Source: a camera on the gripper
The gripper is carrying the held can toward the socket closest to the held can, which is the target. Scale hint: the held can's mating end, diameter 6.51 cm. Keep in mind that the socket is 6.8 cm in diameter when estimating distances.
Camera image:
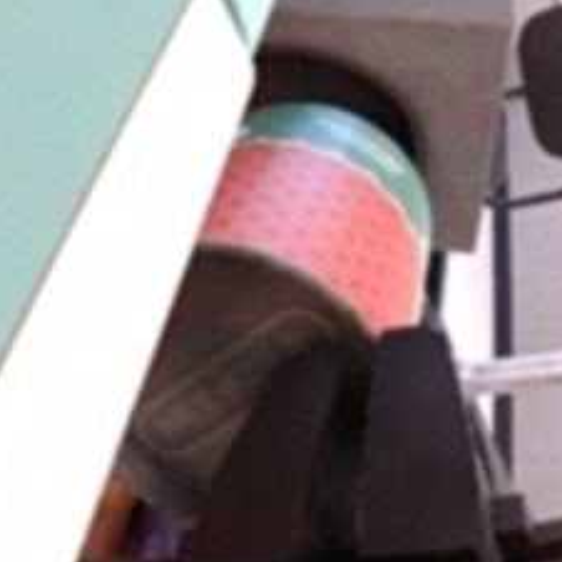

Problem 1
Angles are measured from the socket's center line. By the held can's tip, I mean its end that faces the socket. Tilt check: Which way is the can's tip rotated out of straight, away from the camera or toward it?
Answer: The tip is rotated 28° away from the camera.
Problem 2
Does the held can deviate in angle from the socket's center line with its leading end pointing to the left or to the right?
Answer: Right
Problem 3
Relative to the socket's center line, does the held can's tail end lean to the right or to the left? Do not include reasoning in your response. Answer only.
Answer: Left
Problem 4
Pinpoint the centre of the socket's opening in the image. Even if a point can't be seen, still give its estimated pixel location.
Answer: (294, 143)
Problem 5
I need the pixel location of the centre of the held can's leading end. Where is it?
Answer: (305, 222)
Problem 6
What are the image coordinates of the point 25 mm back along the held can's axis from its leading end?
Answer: (285, 265)
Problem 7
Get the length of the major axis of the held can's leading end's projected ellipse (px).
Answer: 248
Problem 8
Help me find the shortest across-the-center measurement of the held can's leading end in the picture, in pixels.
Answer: 220
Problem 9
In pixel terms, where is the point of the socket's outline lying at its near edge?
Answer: (311, 56)
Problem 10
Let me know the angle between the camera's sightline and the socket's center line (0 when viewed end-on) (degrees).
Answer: 49
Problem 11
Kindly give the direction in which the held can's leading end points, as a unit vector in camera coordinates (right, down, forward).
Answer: [0.19, -0.24, 0.95]
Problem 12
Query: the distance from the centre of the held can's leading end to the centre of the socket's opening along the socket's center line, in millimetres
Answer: 26.1
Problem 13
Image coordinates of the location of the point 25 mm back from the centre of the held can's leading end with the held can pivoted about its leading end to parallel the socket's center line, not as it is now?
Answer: (290, 303)
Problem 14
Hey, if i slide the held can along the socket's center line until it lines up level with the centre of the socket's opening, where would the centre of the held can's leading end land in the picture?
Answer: (319, 148)
